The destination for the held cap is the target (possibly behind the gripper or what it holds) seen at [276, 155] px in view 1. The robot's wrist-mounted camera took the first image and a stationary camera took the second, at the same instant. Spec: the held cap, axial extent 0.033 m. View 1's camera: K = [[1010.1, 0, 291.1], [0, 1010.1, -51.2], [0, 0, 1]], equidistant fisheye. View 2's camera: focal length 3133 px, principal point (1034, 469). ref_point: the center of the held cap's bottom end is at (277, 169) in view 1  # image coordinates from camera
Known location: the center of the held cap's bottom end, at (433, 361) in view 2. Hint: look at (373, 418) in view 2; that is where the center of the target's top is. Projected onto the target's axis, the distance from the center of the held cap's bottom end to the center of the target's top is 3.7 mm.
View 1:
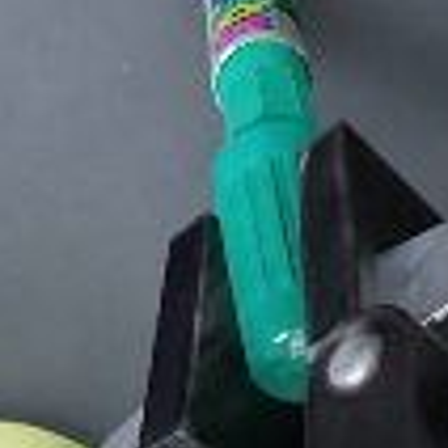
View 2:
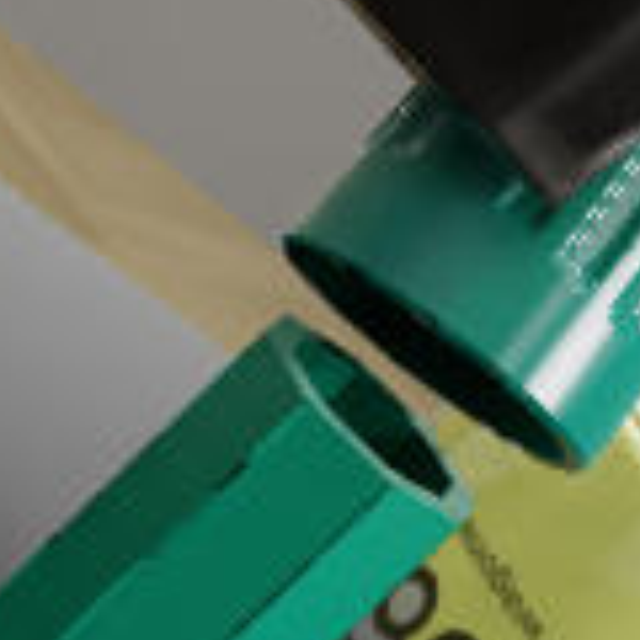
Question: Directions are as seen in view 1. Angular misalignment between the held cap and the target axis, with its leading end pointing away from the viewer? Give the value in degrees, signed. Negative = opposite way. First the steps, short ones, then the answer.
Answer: If it were straight, the held cap would be seen about 23° from end-on
It's seen about 45° from end-on
Its tail end leans 45 - 23 = 22° away from the viewer, so its leading end points toward the viewer
Answer: -22

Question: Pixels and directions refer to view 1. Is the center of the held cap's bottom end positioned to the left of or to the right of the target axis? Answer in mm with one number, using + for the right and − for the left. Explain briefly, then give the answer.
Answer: Leading end at (277, 169), target at (276, 155)
Gap along the axis ≈ 3.7 mm
Pushed straight on, it lands at (275, 158)
Its miss has a component of 1.2 px to the left
Scale that way ≈ 7.46 px/mm
Offset = 1.2 / 7.46 = 0.2 mm
Answer: -0.2
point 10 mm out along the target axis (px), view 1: (281, 185)
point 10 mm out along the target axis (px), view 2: (530, 267)
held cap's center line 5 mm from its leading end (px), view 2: (500, 276)
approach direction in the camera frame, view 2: [-0.73, 0.68, 0.10]
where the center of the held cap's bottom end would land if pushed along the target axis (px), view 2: (375, 417)
